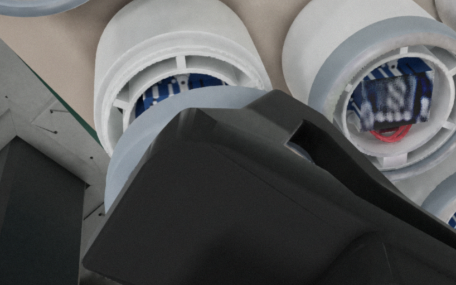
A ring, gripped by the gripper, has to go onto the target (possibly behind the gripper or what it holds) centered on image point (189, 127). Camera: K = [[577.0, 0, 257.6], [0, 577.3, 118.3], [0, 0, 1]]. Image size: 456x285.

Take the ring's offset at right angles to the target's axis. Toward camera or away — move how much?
3 mm away from the camera.
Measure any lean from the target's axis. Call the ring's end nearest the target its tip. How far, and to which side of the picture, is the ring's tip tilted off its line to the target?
10° to the right
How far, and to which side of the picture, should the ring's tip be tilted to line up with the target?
10° to the left
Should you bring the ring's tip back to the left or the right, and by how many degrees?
The left, 10°
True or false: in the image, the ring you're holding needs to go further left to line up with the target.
True
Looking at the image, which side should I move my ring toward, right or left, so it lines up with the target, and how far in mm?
Left, 6 mm
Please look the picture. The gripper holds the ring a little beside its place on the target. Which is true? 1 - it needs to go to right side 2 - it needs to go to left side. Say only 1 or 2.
2
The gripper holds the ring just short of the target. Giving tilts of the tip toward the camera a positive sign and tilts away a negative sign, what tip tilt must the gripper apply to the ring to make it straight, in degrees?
+3°
